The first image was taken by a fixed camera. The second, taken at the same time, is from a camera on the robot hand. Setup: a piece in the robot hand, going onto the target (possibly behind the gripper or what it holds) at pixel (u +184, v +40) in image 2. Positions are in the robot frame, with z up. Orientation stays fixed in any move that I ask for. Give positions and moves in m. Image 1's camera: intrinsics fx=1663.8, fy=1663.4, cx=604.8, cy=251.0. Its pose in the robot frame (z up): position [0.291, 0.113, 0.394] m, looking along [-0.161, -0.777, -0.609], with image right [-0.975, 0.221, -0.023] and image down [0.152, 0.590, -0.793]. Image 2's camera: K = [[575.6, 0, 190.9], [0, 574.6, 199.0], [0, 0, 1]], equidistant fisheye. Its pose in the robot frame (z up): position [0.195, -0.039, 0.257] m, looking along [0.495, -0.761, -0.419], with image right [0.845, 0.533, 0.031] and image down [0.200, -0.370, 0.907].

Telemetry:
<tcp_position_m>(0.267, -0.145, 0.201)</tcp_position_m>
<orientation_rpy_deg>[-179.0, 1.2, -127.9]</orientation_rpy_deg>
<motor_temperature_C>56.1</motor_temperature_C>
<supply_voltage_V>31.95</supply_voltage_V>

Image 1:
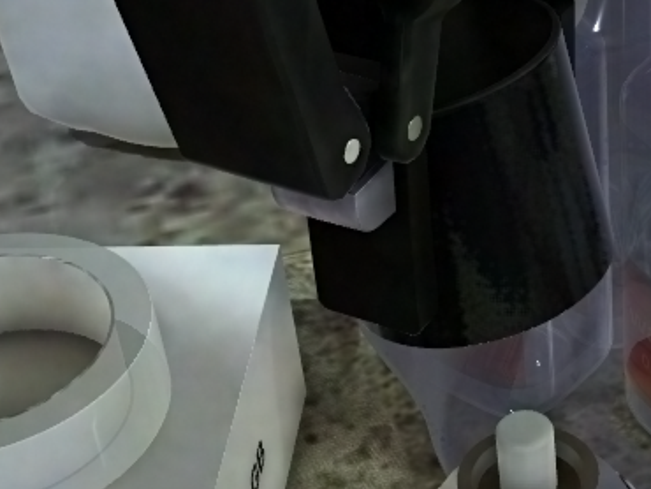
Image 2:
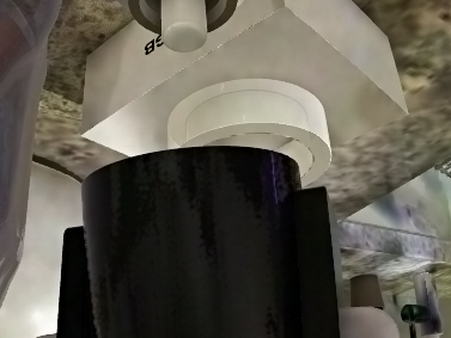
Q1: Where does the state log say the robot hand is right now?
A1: (0.267, -0.145, 0.201)
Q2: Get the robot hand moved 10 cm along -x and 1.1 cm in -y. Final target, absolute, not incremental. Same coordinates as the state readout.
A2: (0.167, -0.156, 0.201)
